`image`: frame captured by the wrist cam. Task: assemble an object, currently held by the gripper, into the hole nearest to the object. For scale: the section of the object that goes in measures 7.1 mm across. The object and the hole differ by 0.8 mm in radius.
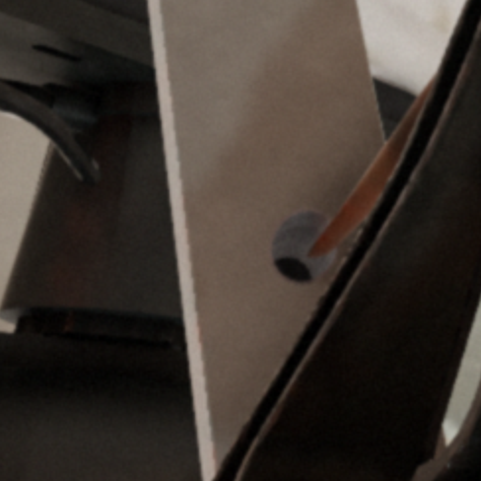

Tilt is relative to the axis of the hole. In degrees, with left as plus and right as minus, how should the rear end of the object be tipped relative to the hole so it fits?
+17°
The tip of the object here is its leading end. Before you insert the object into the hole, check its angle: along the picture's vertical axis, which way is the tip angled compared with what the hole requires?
Down
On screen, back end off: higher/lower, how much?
Higher, 19°
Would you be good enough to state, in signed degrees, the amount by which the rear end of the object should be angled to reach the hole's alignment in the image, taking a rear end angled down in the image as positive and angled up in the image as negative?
+19°
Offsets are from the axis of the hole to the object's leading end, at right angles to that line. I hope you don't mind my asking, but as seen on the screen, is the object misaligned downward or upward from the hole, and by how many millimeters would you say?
Downward, 1.6 mm
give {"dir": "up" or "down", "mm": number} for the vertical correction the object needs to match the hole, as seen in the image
{"dir": "up", "mm": 1.6}
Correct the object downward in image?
No
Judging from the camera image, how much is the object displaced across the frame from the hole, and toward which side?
1.6 mm toward the right
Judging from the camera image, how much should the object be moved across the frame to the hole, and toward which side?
1.6 mm toward the left
